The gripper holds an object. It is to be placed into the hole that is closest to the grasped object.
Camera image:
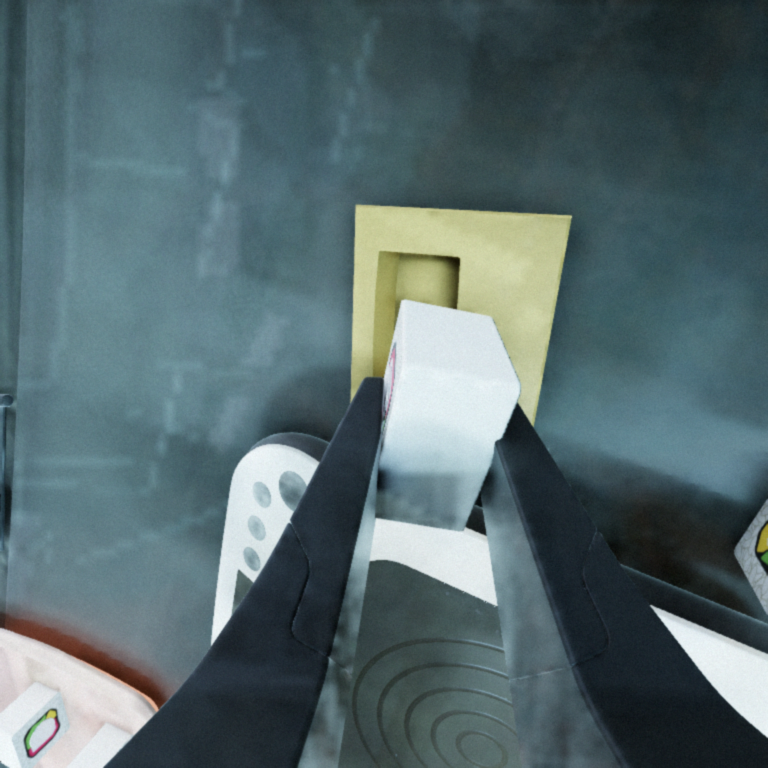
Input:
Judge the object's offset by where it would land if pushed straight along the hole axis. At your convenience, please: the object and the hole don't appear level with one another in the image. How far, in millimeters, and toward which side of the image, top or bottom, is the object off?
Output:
Toward the bottom, 8.5 mm
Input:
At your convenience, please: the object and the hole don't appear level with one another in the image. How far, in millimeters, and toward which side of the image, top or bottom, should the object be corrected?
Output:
Toward the top, 8.5 mm
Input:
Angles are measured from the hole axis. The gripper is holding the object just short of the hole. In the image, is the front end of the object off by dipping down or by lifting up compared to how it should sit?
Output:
up
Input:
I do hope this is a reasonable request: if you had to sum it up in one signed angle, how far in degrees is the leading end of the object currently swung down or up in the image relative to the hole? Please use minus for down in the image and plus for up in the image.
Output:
+12°
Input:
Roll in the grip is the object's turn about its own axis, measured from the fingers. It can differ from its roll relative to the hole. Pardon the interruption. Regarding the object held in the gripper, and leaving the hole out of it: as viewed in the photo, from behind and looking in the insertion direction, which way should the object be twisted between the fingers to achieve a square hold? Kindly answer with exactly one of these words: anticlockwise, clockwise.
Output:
anticlockwise
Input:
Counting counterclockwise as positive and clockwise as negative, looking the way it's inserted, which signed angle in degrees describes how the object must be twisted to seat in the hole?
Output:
10°
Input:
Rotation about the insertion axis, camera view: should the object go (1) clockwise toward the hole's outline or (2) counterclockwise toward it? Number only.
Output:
2
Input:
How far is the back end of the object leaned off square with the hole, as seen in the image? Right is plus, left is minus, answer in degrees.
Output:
17°
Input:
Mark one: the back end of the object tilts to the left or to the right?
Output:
right
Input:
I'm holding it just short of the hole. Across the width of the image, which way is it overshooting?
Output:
To the right.
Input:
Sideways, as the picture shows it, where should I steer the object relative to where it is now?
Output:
Further left
